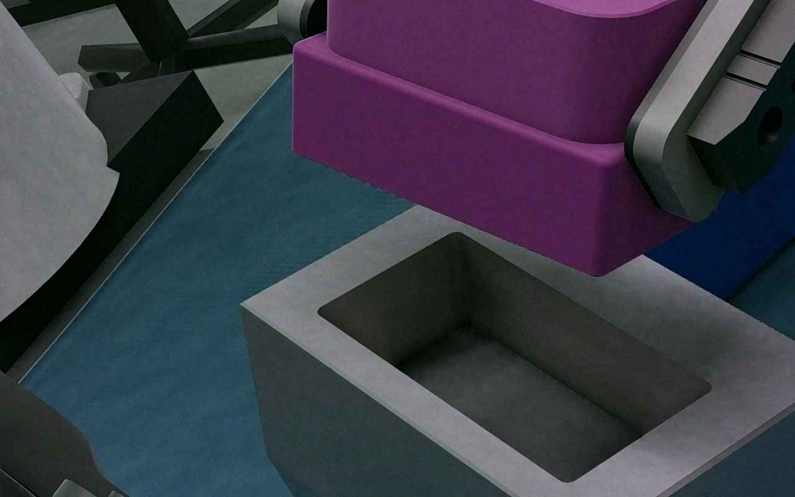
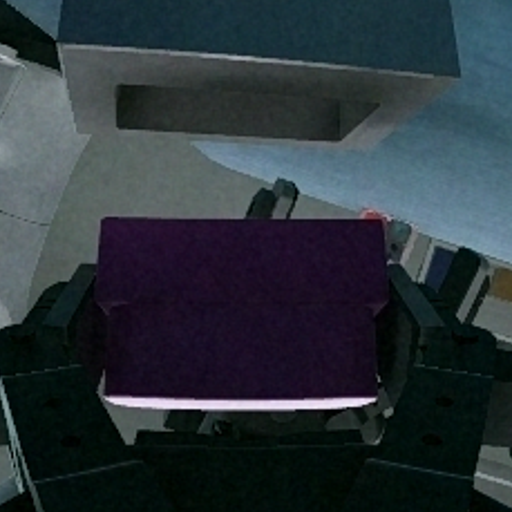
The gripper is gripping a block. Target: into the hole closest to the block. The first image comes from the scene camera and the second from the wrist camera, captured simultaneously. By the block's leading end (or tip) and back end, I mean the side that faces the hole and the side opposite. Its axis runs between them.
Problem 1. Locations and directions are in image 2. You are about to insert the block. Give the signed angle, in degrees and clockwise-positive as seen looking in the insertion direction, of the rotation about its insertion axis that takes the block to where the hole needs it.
+9.6°
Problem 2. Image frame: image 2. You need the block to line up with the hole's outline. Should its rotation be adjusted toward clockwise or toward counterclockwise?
It should be adjusted toward clockwise.
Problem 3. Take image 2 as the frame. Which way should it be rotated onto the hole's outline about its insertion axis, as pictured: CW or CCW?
CW
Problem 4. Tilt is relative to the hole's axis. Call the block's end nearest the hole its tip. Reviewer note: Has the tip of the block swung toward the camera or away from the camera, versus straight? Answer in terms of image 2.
The tip has swung 11.3° away from the camera.
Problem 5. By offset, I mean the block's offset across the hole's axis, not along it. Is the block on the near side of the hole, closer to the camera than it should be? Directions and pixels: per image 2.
Yes
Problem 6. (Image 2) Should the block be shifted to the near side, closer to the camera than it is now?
No
